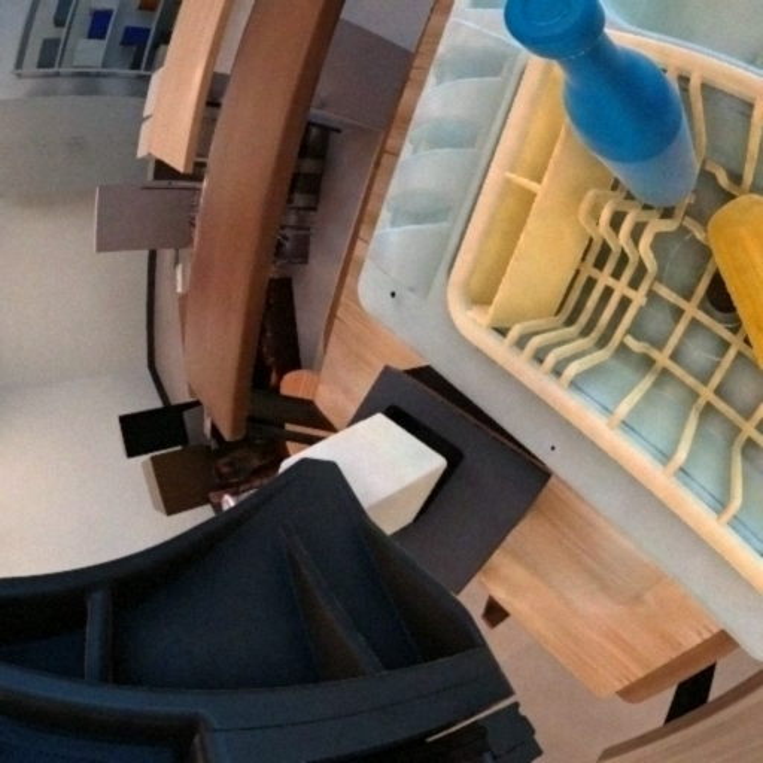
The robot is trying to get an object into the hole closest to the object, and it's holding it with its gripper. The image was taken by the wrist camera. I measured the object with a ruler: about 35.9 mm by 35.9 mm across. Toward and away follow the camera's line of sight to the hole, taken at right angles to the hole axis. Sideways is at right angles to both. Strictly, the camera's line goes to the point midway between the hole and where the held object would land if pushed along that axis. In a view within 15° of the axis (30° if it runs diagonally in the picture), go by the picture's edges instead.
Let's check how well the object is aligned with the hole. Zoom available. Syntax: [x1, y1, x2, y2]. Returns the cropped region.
[310, 360, 500, 550]
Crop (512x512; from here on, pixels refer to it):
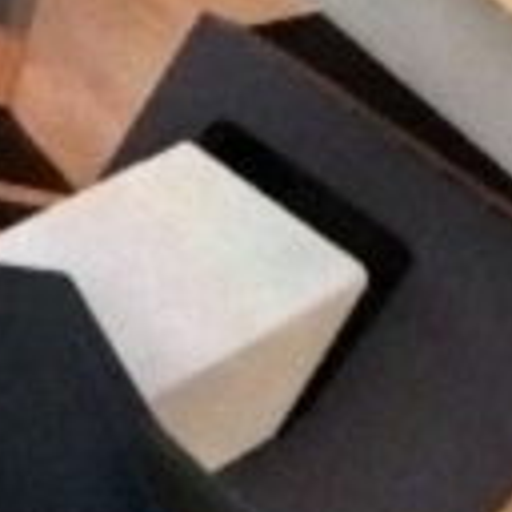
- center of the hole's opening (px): [249, 281]
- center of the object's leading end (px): [229, 292]
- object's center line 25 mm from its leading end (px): [133, 347]
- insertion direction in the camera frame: [0.29, 0.06, 0.95]
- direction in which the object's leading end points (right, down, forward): [0.55, -0.12, 0.82]
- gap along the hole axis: 11.6 mm
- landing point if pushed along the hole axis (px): [248, 281]
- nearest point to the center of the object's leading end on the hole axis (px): [231, 292]
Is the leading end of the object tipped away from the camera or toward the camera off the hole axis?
toward
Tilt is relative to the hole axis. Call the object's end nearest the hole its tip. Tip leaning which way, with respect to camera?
Toward the camera.
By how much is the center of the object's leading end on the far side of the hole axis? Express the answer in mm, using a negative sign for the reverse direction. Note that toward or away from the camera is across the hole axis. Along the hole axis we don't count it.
+0.3
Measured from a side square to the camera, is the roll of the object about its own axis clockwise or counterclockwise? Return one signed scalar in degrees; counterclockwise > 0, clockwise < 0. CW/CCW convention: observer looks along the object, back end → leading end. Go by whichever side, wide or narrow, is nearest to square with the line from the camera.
+26
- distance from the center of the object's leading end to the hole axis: 0.3 mm
